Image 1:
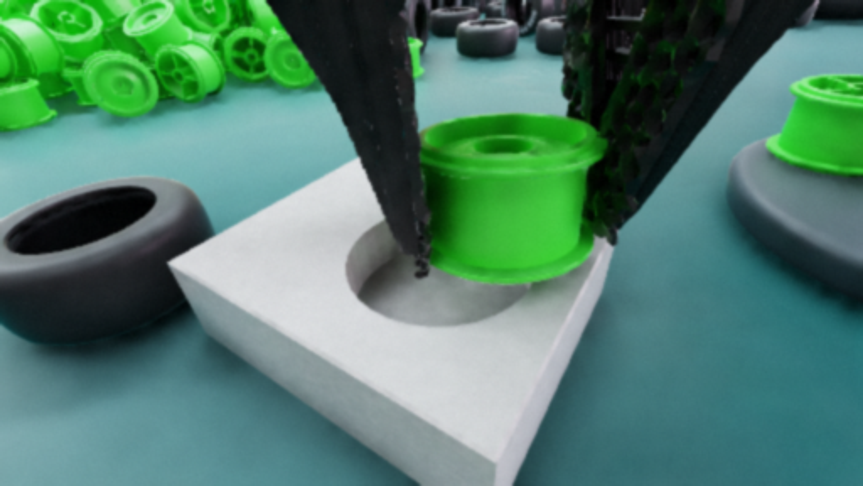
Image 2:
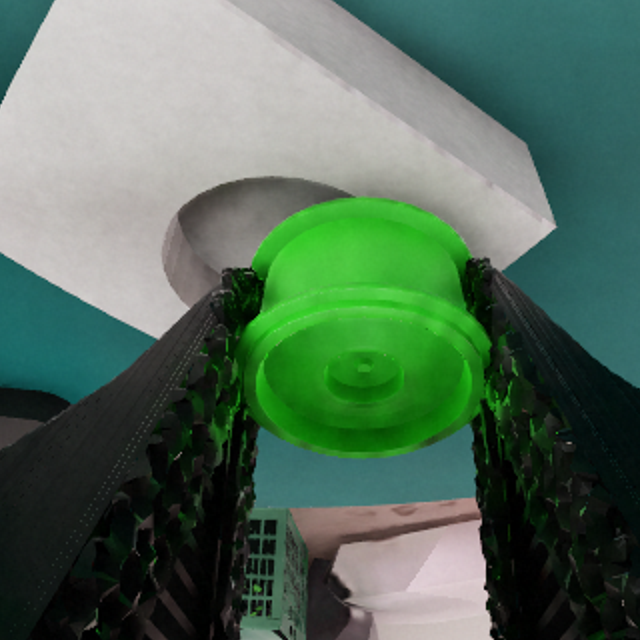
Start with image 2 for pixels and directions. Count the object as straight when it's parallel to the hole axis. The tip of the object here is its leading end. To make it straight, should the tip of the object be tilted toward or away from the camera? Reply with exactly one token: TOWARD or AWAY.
TOWARD
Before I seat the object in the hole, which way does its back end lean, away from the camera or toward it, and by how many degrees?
Toward the camera, by 7 degrees.
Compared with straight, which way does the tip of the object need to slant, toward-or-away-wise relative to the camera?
Toward the camera
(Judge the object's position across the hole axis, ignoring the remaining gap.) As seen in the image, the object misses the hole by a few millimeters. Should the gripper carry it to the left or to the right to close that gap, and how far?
To the left, 12 mm
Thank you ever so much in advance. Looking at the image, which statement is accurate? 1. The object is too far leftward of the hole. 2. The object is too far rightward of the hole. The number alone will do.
2
